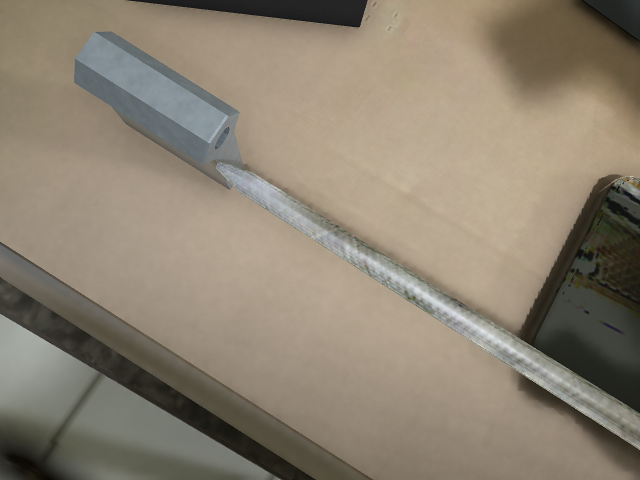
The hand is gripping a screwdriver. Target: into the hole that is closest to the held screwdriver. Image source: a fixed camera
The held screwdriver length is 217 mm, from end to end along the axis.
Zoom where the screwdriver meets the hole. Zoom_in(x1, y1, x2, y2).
zoom_in(150, 80, 290, 220)
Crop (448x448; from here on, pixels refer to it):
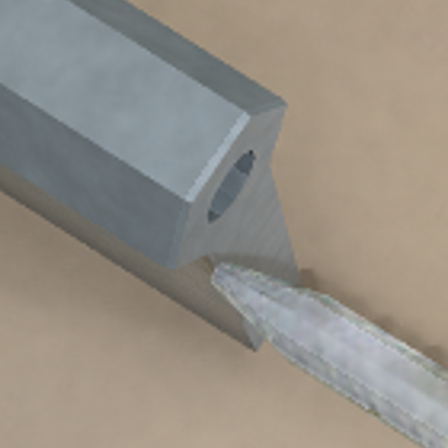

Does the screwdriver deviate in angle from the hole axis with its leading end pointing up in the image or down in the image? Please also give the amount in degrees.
Down, 1°

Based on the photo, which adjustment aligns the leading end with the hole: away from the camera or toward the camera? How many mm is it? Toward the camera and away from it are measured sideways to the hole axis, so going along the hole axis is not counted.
Away, 1 mm

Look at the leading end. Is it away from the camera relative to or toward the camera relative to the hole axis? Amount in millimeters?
Toward, 1 mm

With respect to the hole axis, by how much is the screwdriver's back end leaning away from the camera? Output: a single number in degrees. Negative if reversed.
-19

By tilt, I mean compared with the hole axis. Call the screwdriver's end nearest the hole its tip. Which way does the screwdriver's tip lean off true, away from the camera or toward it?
Away

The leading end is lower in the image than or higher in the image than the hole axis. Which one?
Lower

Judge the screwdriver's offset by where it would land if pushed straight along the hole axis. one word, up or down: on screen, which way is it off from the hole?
down

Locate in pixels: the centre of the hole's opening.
[231, 186]

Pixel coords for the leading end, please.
[220, 274]

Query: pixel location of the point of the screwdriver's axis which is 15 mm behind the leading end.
[375, 370]

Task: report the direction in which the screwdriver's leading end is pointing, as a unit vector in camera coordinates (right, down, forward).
[-0.78, -0.50, 0.38]

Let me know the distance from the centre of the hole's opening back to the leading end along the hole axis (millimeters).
3 mm

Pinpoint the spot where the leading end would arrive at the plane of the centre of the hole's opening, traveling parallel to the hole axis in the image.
[186, 252]
